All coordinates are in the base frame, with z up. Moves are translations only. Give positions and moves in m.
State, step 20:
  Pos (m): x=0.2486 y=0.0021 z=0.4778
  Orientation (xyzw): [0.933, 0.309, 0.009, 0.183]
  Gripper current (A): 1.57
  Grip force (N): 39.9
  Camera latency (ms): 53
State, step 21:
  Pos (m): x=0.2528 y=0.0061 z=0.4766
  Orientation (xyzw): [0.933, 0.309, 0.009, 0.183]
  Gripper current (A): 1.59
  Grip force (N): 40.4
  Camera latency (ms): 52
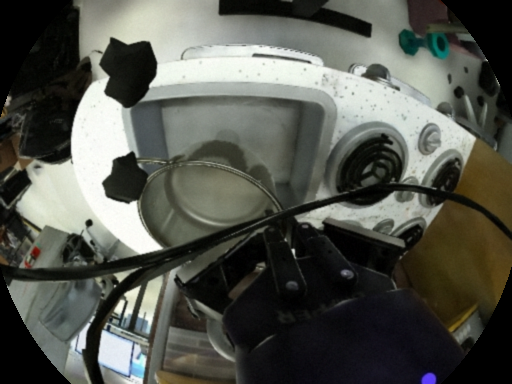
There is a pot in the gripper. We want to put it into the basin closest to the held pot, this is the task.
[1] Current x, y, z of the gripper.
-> x=0.2528 y=0.0061 z=0.4766
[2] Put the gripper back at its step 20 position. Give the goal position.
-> x=0.2486 y=0.0021 z=0.4778
